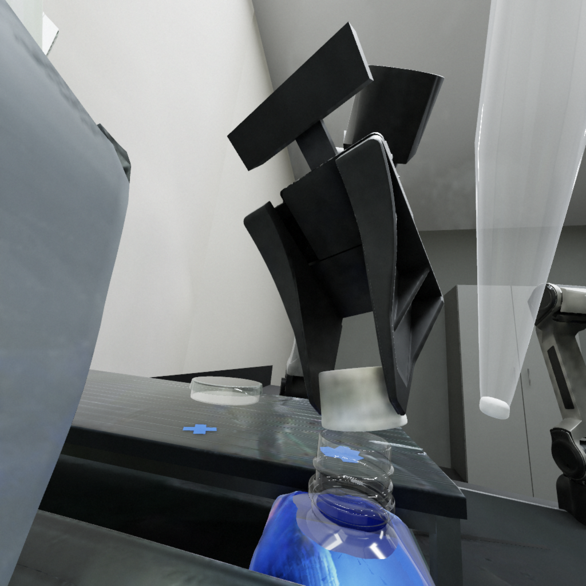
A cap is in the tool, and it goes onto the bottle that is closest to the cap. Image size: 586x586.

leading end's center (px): (363, 423)
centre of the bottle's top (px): (354, 437)
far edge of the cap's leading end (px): (363, 417)
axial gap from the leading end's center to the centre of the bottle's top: 0.7 cm
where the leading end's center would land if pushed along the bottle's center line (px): (362, 438)
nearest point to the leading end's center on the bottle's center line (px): (354, 422)

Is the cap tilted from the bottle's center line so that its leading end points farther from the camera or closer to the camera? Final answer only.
closer

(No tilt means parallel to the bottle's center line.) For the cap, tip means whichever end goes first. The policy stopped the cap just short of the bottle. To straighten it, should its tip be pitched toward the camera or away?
Its tip should be pitched away from the camera.

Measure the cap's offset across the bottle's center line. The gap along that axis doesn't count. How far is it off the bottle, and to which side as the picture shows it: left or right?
4 mm to the right

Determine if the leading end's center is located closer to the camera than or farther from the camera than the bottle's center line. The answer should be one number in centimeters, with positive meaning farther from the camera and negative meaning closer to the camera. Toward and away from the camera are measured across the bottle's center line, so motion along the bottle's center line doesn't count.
0.1
